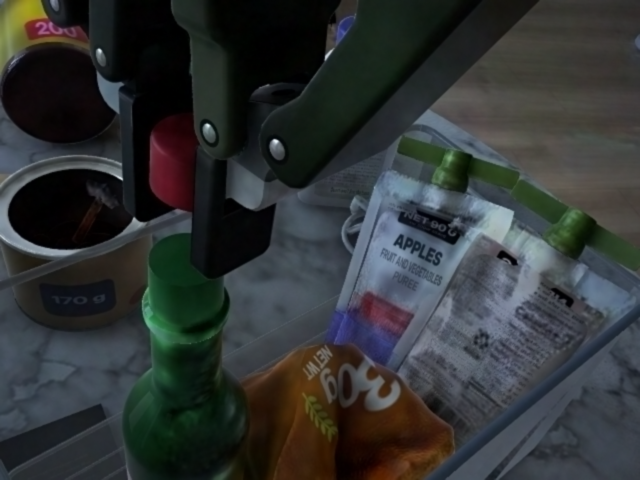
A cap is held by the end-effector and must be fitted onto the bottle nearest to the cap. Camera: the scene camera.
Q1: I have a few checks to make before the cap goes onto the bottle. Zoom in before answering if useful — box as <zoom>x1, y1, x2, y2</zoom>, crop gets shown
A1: <zoom>80, 110, 300, 330</zoom>
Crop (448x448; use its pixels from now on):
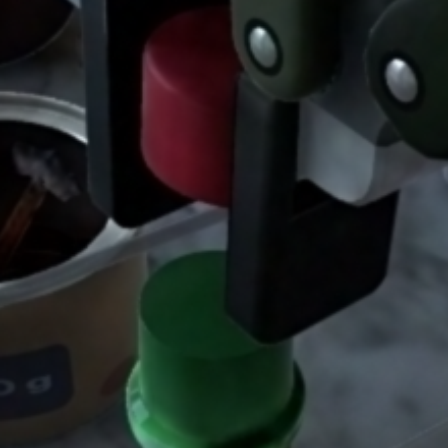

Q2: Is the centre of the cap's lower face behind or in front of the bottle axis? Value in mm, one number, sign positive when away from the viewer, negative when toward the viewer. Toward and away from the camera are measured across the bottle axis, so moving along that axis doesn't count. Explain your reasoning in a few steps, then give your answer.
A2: Lower end at [242, 151], bottle at [217, 302]
Gap along the axis ≈ 27.4 mm
Pushed straight on, it lands at [239, 305]
Its miss has a component of 3.0 px toward the viewer
Scale that way ≈ 5.21 px/mm
Offset = 3.0 / 5.21 = 0.6 mm
Final answer: -0.6

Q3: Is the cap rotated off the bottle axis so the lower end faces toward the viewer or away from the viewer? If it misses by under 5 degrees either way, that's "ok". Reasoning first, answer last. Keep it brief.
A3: If it were straight, the cap would be seen about 51° from end-on
It's seen about 54° from end-on
Its upper end leans 54 - 51 = 3° away from the viewer, so its lower end points toward the viewer
Final answer: ok

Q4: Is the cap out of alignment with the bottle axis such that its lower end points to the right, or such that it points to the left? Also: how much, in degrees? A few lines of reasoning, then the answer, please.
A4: Lower end at [242, 151]
10 mm back along its center line: [248, 82]
If it were straight, that would be at [243, 85]
The difference has a component of 4.6 px to the right
At about 8.59 px/mm, that's 4.6 / 8.59 = 0.5 mm
Its upper end leans asin(0.5 / 10) = 3° that way, so its lower end points to the left
Final answer: Left, 3 degrees

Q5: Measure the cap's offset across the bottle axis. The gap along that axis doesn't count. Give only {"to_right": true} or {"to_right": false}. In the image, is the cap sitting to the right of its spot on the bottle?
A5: {"to_right": true}

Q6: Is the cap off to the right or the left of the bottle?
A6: It's off to the right.
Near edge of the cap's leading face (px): [242, 212]
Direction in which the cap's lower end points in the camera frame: [-0.19, 0.75, 0.63]
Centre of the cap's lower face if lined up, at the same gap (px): [217, 147]
